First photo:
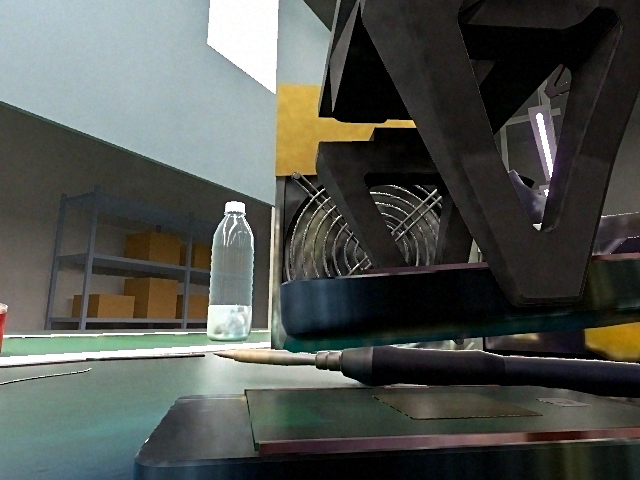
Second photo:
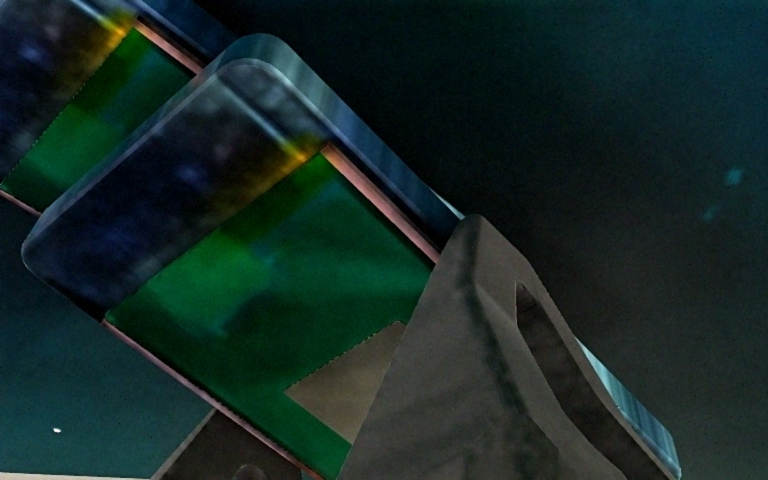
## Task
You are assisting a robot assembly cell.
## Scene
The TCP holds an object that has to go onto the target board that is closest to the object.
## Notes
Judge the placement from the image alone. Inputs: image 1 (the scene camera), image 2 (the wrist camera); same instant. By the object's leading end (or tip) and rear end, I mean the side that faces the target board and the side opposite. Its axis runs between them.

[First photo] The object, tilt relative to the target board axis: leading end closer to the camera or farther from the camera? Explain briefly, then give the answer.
If it were straight, the object would be seen about 89° from end-on
It's seen about 93° from end-on
Its rear end leans 93 - 89 = 4° farther from the camera, so its leading end points closer to the camera
=> closer

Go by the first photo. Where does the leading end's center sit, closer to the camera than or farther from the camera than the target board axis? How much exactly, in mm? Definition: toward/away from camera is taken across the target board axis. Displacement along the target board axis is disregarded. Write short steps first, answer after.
The first photo: leading end at [489, 332], target board at [440, 403]
The second photo: leading end at [381, 329], target board at [256, 244]
Let g be the gap along the axis, d the offset away from the first photo's camera, and s the offset to the right in the first photo
s ≈ 12.0 mm
In the first photo it looks 18.4 mm out along the axis: 0.99 g + 0.16 d - 0.01 s = 18.4
In the second photo it looks 25.6 mm across the axis (right is positive): 0.83 d + 0.56 s = 25.6
Solving: g = 15.0 mm, d = 22.7 mm
=> 22.7 mm farther

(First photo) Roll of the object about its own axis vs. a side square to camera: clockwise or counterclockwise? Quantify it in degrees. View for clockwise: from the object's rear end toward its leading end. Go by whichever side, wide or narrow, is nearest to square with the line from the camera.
27 degrees counterclockwise

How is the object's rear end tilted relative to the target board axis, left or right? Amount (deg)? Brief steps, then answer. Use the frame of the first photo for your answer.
Leading end at [489, 332]
10 mm back along its center line: [482, 295]
If it were straight, that would be at [487, 295]
The difference has a component of 4.9 px left
At about 3.91 px/mm, that's 4.9 / 3.91 = 1.3 mm
Its rear end leans asin(1.3 / 10) = 7° that way, so its leading end points right
=> 7 degrees left

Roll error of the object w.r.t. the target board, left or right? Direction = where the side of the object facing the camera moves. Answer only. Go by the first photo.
left

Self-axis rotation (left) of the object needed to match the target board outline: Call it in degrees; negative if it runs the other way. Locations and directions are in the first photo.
-5
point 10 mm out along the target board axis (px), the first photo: [439, 356]
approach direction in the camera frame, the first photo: [-0.01, 0.98, -0.18]
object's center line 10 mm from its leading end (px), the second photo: [378, 370]
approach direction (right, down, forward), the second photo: [0.09, -0.71, 0.70]
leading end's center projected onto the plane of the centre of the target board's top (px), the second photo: [388, 268]
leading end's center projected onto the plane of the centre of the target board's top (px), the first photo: [492, 391]
